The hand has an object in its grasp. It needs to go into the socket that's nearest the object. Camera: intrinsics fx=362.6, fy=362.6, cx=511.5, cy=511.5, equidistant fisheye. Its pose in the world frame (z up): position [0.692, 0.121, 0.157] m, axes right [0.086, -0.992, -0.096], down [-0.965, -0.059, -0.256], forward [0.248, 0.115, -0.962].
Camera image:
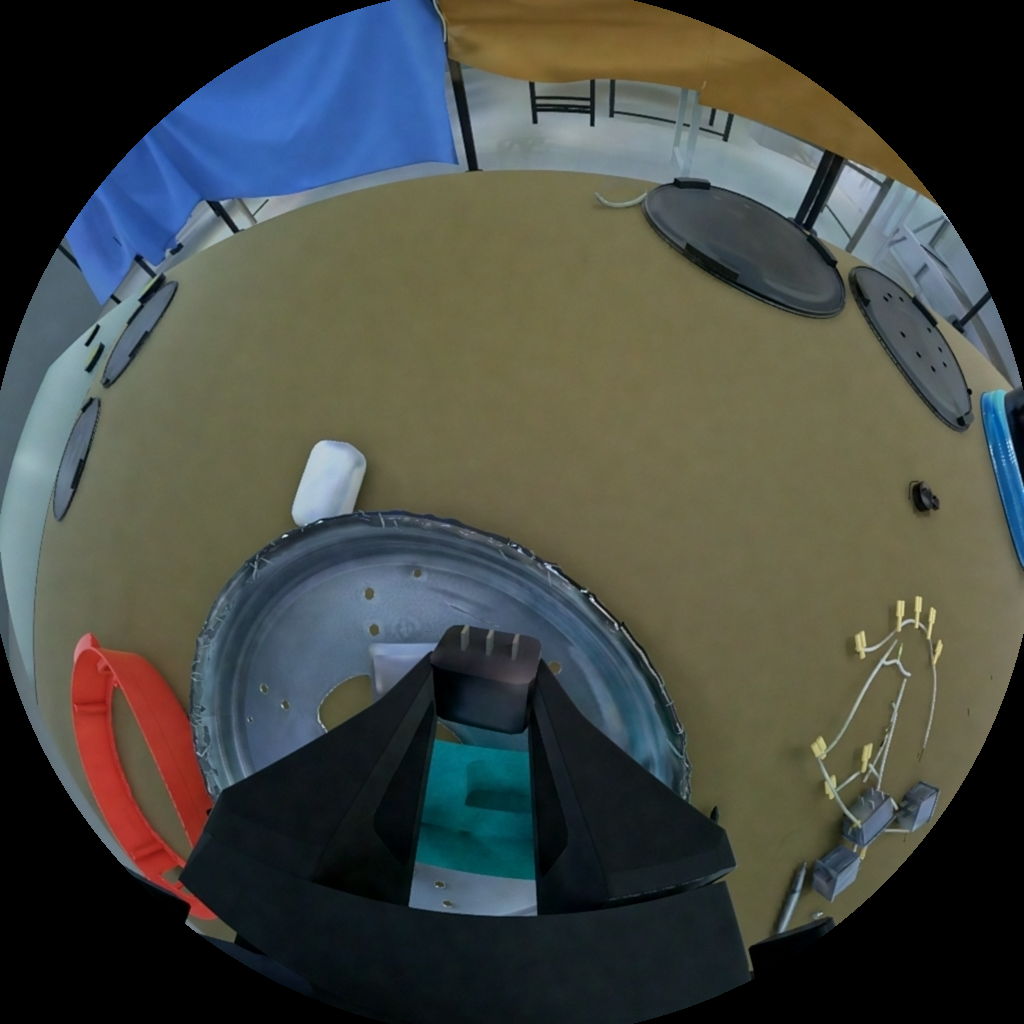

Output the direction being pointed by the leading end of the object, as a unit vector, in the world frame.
[-0.85, 0.04, -0.52]

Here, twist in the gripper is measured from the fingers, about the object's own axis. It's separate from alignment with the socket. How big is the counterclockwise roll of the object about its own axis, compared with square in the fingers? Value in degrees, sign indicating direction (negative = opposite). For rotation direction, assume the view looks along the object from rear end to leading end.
-11

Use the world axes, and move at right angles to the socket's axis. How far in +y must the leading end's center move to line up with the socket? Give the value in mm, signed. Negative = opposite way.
-9.4

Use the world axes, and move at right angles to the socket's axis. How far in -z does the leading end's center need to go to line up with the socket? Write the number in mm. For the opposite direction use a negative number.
-8.4

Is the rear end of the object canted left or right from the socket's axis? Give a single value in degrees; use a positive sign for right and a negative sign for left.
+1

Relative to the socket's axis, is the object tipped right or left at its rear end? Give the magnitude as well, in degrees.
1 degree right

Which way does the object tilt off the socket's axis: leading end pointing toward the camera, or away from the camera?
away

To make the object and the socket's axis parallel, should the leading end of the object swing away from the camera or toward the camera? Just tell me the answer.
toward

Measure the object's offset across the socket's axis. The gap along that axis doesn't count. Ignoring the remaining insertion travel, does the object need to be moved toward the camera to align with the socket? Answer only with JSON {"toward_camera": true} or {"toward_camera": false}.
{"toward_camera": true}

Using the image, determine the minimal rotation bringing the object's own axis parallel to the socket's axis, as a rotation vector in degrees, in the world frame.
[-1, 13, 2]

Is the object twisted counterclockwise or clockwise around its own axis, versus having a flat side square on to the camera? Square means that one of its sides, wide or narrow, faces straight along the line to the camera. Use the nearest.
clockwise

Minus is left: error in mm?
-8.3 mm

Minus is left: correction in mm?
8.3 mm

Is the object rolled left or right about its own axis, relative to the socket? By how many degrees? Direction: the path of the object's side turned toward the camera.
4 degrees left

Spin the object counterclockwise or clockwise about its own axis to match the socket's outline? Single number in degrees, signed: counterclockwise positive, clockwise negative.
+4

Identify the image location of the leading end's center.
(485,703)

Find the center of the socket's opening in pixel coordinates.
(508,786)

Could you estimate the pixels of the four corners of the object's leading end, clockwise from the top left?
(452,672), (536,688), (525,737), (430,716)

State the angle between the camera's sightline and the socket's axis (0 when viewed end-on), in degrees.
43

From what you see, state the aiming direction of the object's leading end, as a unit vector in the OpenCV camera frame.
[-0.06, 0.95, 0.29]

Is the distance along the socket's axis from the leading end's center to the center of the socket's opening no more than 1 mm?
no

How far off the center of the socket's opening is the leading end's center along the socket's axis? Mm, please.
27.5 mm

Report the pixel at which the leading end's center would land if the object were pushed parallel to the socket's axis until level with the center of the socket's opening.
(484,765)
